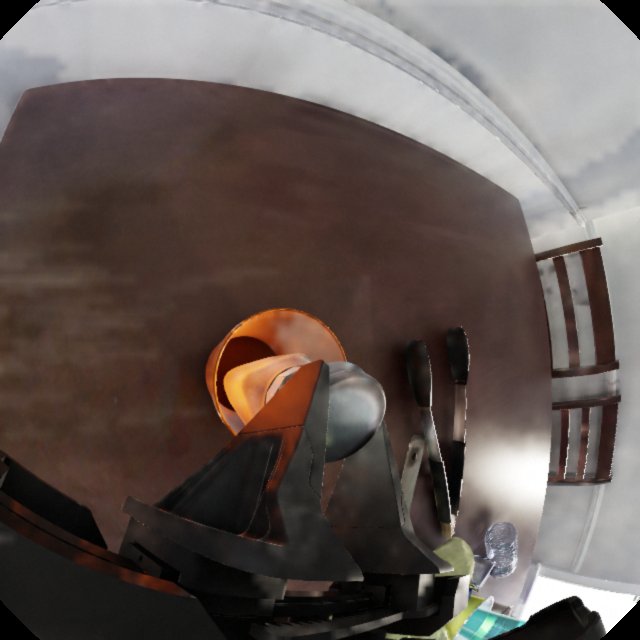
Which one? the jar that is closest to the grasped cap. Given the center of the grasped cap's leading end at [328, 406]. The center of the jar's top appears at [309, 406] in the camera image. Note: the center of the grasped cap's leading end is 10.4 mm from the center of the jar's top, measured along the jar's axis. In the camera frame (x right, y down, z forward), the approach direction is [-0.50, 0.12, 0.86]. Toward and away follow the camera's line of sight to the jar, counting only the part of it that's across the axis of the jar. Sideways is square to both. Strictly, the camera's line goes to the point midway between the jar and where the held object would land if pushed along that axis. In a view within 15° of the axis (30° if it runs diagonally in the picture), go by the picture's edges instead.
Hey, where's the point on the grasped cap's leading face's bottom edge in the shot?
[306, 446]
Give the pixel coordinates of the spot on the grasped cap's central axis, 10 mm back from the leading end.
[340, 419]
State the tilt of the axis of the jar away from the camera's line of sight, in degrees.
29°
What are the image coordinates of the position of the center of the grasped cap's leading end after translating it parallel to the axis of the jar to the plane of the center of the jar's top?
[316, 403]
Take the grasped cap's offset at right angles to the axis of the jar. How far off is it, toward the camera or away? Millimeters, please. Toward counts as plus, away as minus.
-3.1 mm
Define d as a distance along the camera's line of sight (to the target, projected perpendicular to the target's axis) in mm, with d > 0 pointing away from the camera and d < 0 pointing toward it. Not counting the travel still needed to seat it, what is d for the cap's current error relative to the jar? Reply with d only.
3.1
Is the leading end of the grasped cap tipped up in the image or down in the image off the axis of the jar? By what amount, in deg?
Up, 22°
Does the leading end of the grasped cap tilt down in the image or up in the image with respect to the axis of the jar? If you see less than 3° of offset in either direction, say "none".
Up
